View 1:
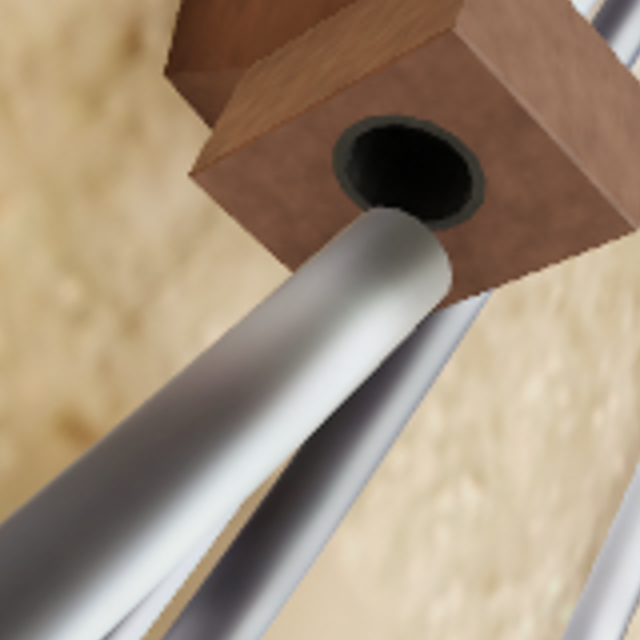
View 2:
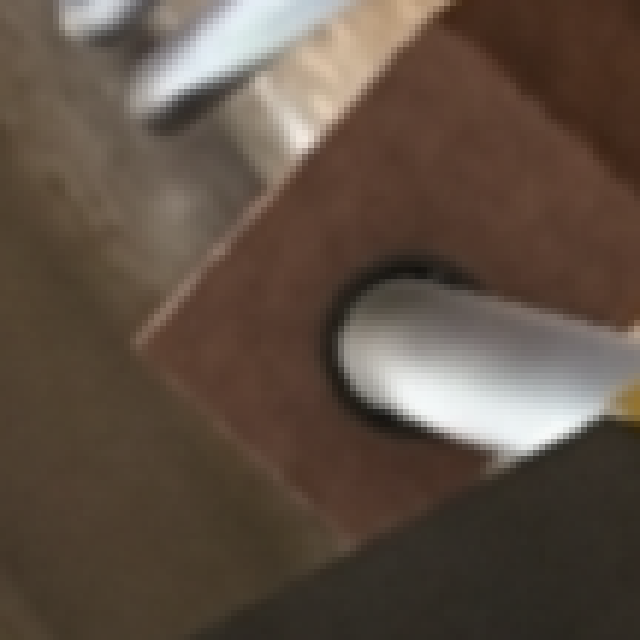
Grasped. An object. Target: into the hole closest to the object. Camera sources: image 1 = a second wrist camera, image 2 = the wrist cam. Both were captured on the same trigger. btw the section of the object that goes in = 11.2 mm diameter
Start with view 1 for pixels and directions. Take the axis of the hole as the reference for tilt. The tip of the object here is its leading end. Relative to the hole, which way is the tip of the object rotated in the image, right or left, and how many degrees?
Right, 20 degrees

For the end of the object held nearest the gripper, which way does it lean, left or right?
left

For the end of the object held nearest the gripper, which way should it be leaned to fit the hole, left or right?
right

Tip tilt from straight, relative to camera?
4° away from the camera.

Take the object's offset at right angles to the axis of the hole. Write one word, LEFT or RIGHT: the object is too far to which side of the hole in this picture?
RIGHT

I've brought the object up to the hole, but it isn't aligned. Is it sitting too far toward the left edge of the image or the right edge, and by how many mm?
The right edge, 2.1 mm
